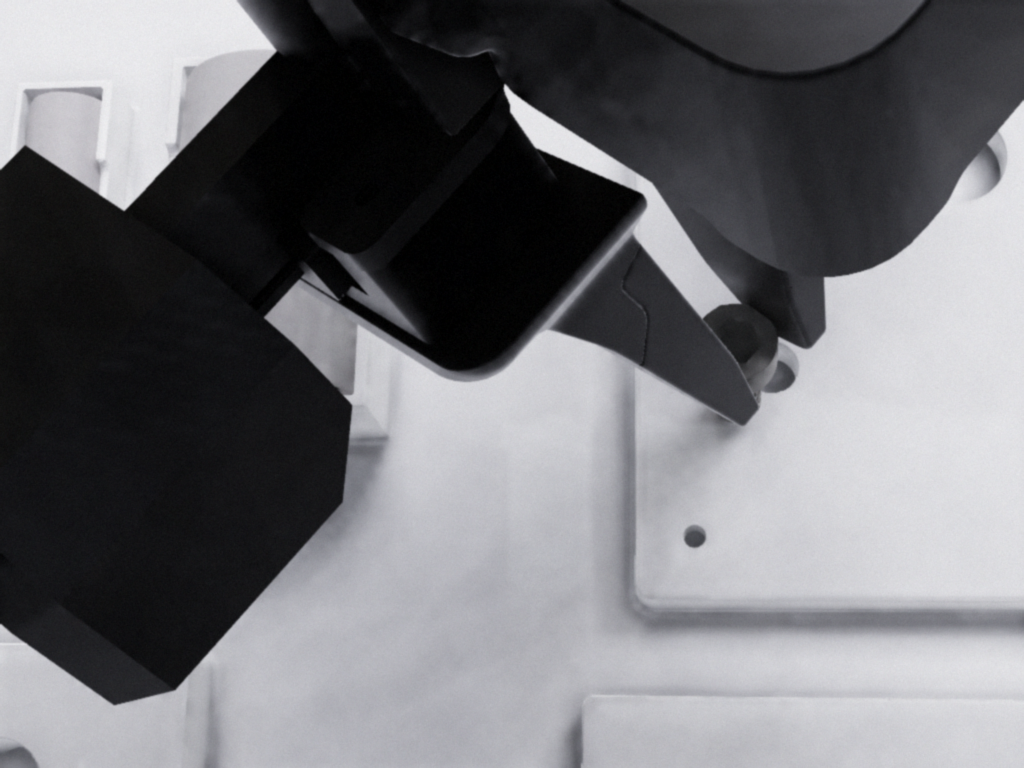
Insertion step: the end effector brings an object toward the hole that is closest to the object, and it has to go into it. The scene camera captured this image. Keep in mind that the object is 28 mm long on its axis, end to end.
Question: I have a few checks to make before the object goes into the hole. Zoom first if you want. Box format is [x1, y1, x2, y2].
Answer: [620, 280, 820, 480]
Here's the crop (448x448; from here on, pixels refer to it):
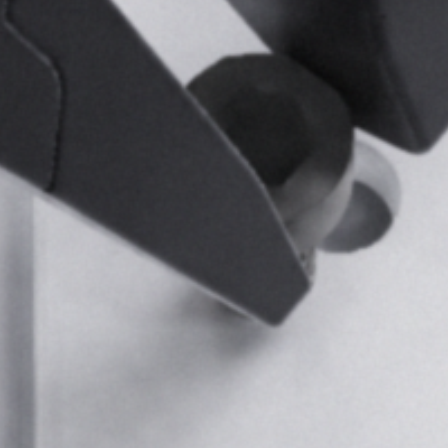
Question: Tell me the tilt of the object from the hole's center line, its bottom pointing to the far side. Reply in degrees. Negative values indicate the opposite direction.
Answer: -2
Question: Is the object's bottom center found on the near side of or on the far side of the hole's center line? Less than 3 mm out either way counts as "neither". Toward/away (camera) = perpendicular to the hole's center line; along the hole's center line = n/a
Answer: Near side
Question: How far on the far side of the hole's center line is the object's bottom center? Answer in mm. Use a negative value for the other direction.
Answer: -6.9
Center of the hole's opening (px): (339, 195)
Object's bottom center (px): (260, 270)
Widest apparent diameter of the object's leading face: 111 px
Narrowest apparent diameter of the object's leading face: 103 px
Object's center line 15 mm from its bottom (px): (260, 203)
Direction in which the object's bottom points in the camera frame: [0.13, 0.33, 0.94]
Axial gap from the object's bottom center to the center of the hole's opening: 2.3 mm
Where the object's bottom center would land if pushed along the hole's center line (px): (260, 279)
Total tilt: 2°
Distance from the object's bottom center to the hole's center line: 8.8 mm
